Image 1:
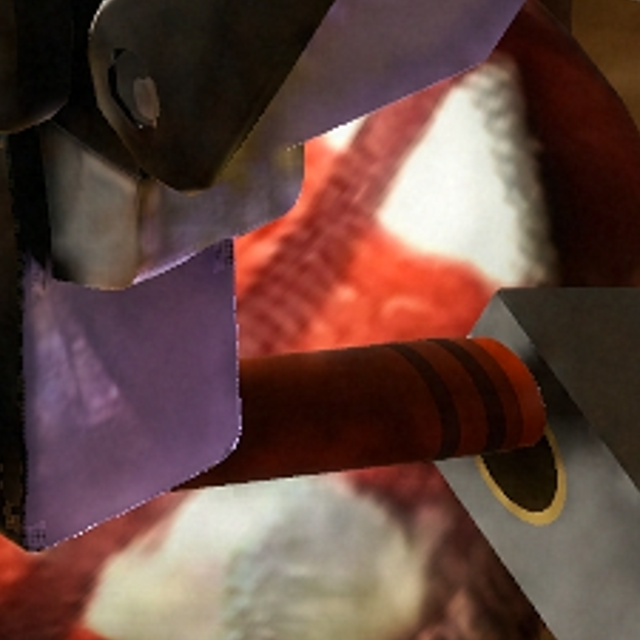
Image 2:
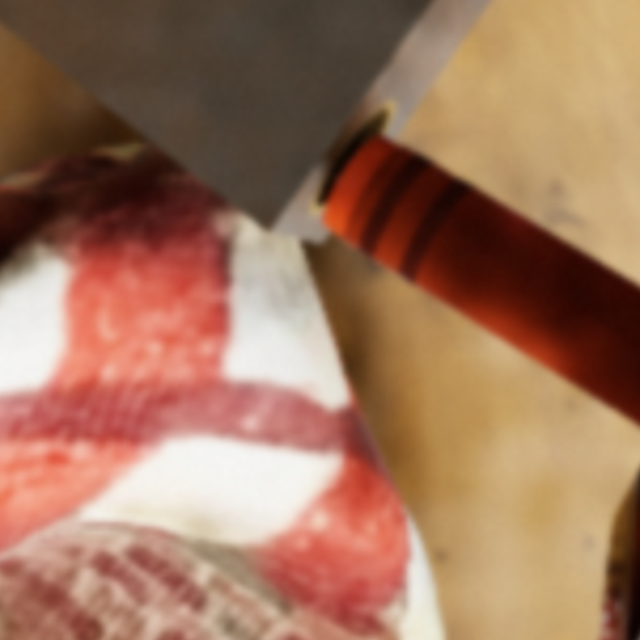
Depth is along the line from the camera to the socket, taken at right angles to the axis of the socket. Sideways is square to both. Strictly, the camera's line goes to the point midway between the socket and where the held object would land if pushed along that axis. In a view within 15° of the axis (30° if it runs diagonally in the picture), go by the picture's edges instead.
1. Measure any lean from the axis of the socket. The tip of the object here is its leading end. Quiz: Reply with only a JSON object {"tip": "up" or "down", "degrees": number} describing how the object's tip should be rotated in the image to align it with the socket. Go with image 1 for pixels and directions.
{"tip": "down", "degrees": 3}

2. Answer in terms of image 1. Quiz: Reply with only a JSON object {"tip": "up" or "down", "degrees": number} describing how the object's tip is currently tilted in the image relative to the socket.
{"tip": "up", "degrees": 3}

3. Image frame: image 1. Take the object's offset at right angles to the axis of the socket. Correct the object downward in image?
Yes

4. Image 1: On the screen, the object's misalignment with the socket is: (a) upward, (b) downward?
(a) upward

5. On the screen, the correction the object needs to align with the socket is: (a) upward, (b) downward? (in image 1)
(b) downward

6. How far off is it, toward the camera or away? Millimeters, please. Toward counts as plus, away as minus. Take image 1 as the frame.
+2.8 mm

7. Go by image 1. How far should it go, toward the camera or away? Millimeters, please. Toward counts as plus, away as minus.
-2.8 mm

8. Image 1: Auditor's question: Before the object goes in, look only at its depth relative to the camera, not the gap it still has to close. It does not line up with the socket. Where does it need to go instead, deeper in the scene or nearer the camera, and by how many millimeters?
Deeper in the scene, 2.8 mm

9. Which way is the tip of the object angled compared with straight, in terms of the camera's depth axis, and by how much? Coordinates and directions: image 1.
Away from the camera, 4°

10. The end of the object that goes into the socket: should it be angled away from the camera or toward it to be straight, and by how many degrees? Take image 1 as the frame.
Toward the camera, 4°
